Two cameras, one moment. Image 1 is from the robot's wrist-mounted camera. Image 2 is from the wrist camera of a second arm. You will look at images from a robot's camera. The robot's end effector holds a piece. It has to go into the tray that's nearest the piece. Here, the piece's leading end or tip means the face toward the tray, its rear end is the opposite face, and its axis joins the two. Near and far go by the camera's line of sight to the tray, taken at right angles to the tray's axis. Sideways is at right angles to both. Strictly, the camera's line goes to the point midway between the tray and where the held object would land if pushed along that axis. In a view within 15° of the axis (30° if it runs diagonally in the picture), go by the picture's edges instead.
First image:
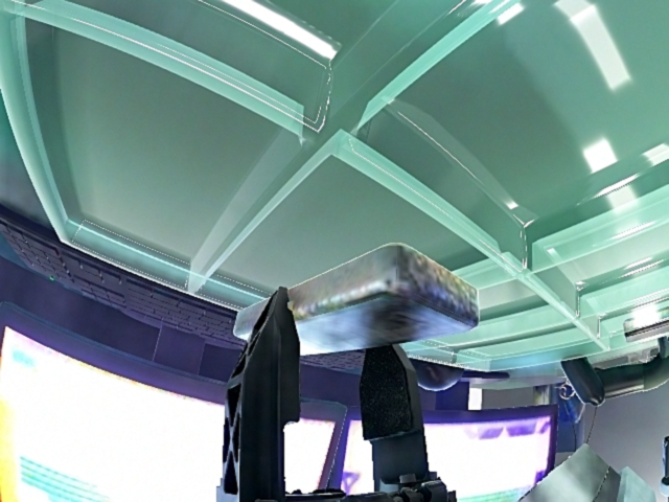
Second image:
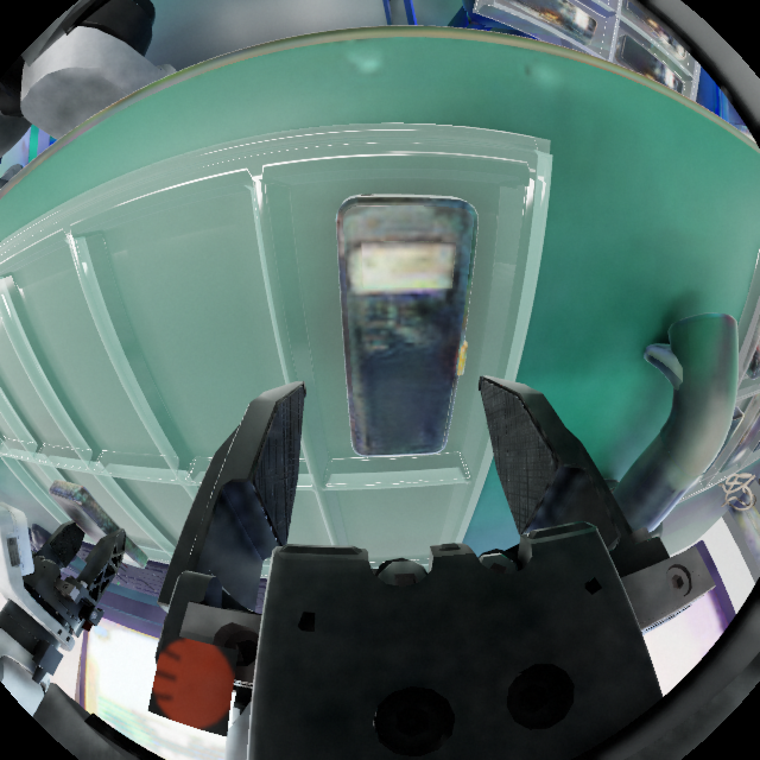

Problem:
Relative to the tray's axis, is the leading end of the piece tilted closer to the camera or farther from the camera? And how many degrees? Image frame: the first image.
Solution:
1° farther

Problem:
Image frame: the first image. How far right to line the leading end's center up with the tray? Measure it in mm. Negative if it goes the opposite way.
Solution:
-9.5

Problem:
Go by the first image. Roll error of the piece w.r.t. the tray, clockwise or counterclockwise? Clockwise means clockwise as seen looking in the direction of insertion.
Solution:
Clockwise

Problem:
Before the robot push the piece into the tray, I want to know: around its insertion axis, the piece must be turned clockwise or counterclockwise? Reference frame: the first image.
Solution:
Counterclockwise

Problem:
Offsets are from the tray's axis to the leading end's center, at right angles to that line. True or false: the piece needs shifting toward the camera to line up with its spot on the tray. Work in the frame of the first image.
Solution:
False

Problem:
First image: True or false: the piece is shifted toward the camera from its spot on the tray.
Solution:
True
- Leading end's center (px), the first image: (332, 303)
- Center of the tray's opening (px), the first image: (312, 290)
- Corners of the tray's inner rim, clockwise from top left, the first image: (329, 153), (513, 276), (307, 329), (193, 293)
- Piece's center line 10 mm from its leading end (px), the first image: (329, 326)
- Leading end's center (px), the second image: (103, 522)
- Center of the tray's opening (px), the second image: (109, 521)
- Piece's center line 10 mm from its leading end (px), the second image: (99, 531)
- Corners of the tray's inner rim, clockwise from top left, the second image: (38, 463), (92, 474), (178, 563), (121, 550)
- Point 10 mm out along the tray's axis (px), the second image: (105, 529)
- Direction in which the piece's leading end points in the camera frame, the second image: [-0.02, -0.58, 0.81]
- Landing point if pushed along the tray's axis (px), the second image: (106, 515)
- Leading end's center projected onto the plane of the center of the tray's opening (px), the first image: (334, 288)
